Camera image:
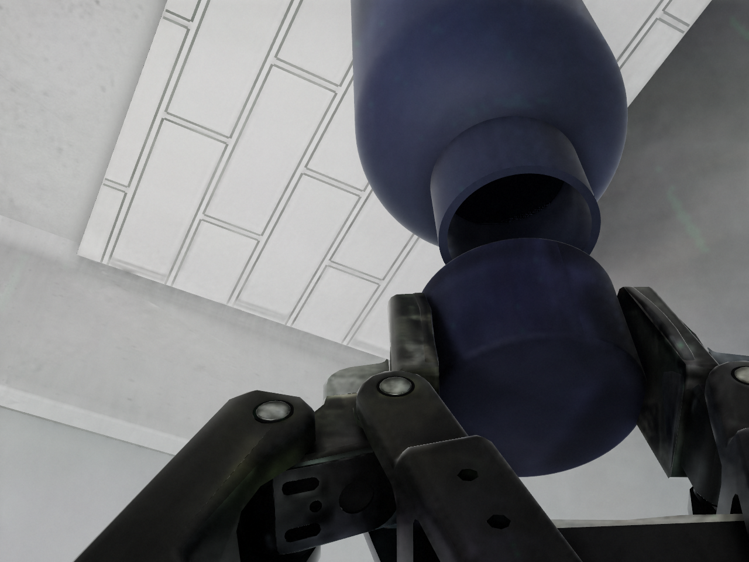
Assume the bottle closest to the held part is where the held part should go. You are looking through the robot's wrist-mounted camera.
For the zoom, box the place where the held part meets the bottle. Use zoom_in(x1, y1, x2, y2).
zoom_in(300, 80, 700, 480)
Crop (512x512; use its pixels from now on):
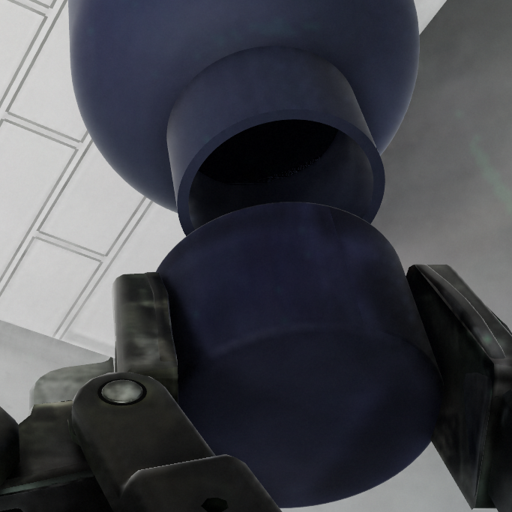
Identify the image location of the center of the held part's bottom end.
(273, 298)
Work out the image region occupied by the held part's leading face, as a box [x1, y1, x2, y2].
[146, 198, 402, 383]
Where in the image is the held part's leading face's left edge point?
(149, 326)
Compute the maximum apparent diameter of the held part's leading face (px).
259 px
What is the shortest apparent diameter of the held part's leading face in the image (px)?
181 px
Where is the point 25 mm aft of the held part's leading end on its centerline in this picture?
(298, 415)
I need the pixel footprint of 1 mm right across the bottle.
5.8
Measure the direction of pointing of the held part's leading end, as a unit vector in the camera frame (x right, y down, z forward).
[-0.02, -0.67, 0.75]
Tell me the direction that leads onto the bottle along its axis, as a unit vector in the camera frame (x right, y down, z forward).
[-0.04, -0.65, 0.76]
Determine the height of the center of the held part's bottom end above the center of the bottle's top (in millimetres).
19 mm
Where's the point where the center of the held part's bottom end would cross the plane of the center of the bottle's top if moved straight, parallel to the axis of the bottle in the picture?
(255, 226)
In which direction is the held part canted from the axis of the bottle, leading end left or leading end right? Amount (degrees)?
Right, 1°
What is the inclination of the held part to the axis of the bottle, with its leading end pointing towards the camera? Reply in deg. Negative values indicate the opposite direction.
1
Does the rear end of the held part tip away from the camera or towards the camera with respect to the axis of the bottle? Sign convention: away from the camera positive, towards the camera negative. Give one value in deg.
1
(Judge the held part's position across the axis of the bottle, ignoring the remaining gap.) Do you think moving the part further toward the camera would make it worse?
No
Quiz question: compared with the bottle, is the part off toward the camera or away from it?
Away from it
